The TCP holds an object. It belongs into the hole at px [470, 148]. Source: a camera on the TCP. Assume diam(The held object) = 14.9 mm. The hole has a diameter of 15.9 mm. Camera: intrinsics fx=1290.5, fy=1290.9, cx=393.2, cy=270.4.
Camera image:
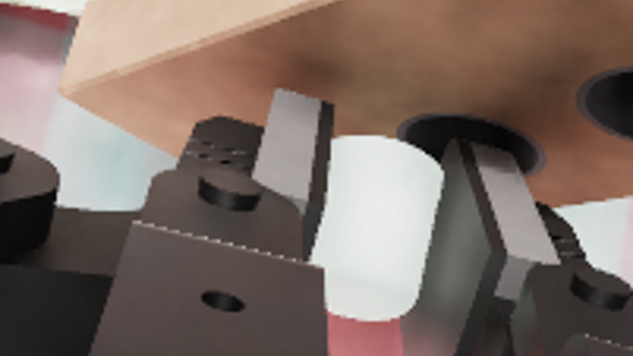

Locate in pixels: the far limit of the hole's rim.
(463, 174)

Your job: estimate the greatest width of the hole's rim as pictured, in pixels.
136

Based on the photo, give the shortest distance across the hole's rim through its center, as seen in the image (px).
57

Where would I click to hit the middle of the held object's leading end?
(380, 169)

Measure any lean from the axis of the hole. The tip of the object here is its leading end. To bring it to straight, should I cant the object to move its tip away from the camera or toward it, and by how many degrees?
Tip toward the camera, 6°

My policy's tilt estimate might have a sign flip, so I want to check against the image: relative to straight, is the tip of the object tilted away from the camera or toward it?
The tip is tilted away from the camera.

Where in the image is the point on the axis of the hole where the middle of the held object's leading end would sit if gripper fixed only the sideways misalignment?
(460, 199)

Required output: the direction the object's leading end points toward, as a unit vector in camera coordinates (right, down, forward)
[0.18, -0.89, 0.42]

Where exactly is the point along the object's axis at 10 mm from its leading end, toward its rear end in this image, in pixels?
(363, 247)

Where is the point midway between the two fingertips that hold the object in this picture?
(368, 223)

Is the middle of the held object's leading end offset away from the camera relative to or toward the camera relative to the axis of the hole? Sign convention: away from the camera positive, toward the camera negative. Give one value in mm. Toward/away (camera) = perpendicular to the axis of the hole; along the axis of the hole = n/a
-3.6

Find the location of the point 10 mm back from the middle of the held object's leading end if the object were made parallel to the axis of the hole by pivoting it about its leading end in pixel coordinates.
(361, 251)

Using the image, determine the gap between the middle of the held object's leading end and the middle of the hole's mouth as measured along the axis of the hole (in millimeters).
6.5
